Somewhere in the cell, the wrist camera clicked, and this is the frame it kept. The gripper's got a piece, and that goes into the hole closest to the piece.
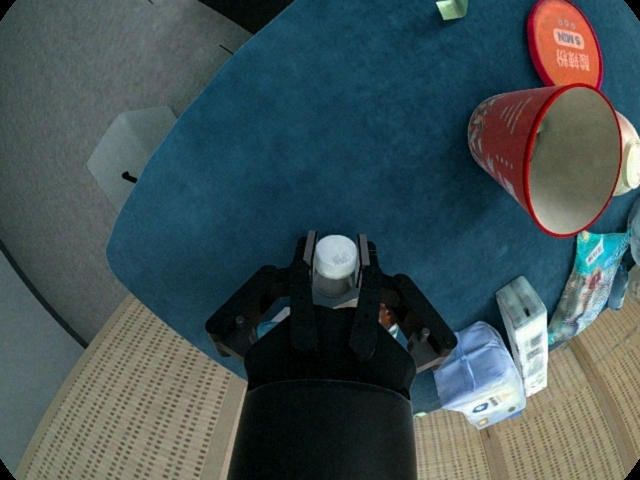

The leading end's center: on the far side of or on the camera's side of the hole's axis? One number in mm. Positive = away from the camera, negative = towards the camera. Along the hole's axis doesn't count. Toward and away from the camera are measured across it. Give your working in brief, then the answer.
Leading end at (335, 263), hole at (333, 281)
Gap along the axis ≈ 21.9 mm
Pushed straight in, it lands at (333, 281)
Its miss has a component of 0.2 px towards the camera
Scale that way ≈ 0.95 px/mm
Offset = 0.2 / 0.95 = 0.2 mm
Final answer: -0.2
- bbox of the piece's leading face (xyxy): [315, 248, 355, 279]
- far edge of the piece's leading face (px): (336, 248)
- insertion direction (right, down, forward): [-0.03, 0.74, 0.68]
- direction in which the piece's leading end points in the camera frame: [-0.01, 0.70, 0.71]
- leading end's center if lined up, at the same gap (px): (335, 263)
